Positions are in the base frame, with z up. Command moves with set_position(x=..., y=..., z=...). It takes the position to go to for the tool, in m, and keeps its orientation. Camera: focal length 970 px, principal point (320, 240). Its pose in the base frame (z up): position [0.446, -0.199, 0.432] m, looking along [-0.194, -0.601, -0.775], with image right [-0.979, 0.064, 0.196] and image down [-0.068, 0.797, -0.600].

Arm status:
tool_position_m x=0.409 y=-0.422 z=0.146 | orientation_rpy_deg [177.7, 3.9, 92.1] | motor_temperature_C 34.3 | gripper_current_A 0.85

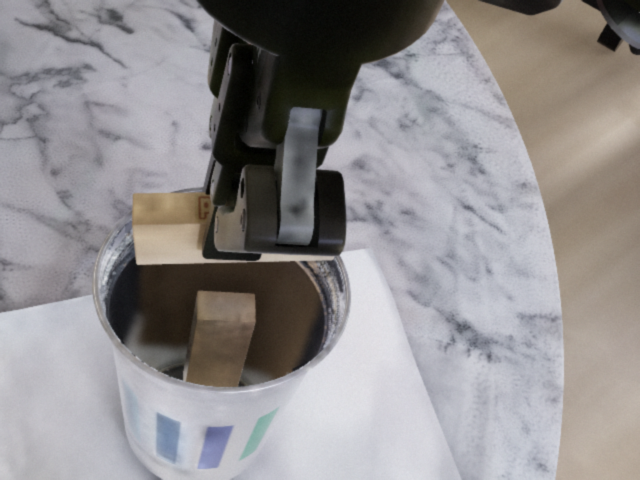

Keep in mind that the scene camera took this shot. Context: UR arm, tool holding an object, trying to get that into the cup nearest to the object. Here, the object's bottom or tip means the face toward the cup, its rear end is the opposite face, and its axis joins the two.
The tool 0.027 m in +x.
set_position(x=0.436, y=-0.422, z=0.146)
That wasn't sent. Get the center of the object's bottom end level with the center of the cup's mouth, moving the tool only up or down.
set_position(x=0.409, y=-0.422, z=0.135)
